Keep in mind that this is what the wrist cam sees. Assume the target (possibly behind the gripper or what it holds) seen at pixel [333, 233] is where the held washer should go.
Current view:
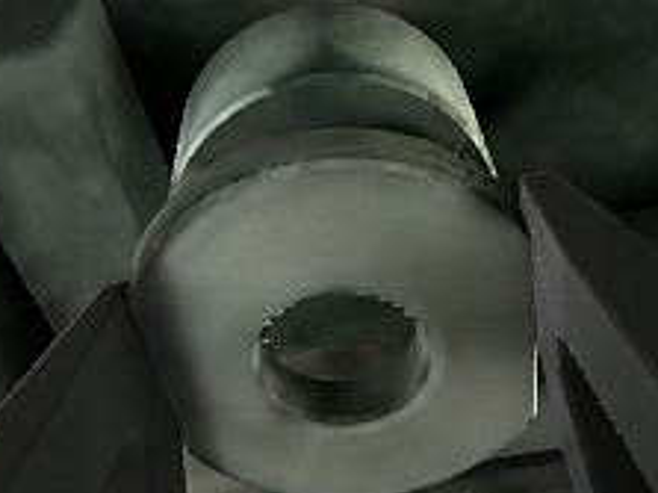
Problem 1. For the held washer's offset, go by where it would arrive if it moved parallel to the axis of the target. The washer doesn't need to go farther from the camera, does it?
No, it doesn't.

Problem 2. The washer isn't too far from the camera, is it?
Yes, it is.

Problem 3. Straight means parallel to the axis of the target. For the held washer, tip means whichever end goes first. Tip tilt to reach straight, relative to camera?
3° toward the camera.

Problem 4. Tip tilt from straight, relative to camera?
3° away from the camera.

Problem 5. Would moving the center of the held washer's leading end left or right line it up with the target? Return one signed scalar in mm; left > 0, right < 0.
0
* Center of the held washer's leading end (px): (338, 320)
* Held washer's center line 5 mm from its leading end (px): (339, 350)
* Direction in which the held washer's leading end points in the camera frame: [0.02, -0.64, 0.77]
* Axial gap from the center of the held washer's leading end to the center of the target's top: 14 mm
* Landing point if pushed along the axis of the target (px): (332, 246)
